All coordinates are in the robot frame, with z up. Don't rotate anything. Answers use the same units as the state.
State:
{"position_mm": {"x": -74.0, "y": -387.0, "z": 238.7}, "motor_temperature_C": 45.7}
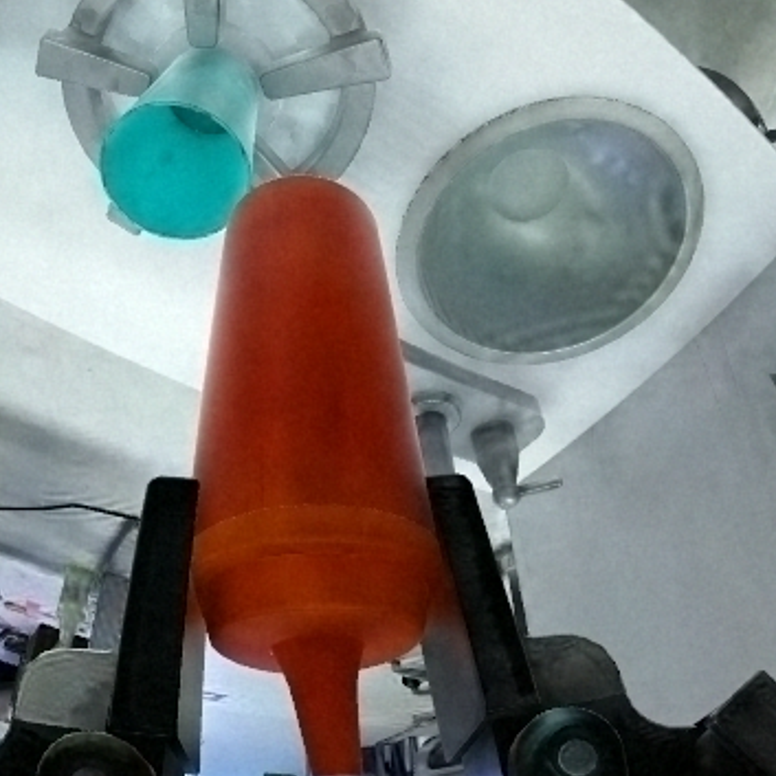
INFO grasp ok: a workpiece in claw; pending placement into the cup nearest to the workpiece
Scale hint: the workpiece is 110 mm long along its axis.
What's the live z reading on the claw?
238.7 mm
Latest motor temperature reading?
45.7 C
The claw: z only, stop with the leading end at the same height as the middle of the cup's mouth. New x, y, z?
{"x": -74.0, "y": -387.0, "z": 192.9}
